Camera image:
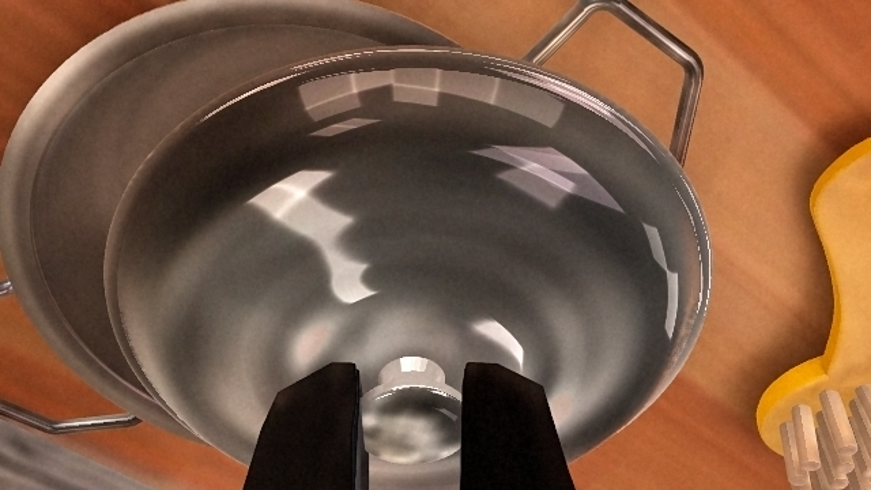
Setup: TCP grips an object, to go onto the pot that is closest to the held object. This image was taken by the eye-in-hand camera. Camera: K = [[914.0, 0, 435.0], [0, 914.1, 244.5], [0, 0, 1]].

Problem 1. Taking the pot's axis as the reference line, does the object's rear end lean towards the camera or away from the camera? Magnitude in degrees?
3 degrees away
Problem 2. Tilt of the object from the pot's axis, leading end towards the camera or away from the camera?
Towards
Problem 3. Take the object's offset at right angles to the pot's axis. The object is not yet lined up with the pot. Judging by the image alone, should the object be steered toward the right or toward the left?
Toward the left
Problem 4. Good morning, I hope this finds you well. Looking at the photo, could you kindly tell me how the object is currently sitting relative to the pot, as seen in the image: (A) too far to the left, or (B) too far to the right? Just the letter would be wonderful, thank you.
B
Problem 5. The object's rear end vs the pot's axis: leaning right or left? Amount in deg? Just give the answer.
1 degree right
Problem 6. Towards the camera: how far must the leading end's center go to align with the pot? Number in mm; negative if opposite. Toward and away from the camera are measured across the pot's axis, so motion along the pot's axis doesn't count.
-2.9
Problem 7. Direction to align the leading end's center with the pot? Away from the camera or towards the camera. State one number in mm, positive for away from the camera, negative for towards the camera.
2.9
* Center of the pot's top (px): [295, 269]
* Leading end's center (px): [412, 313]
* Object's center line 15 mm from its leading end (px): [413, 387]
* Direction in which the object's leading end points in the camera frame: [-0.04, -0.64, 0.77]
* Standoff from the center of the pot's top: 12.8 mm
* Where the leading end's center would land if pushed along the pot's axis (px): [411, 263]
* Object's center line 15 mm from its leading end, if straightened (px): [413, 383]
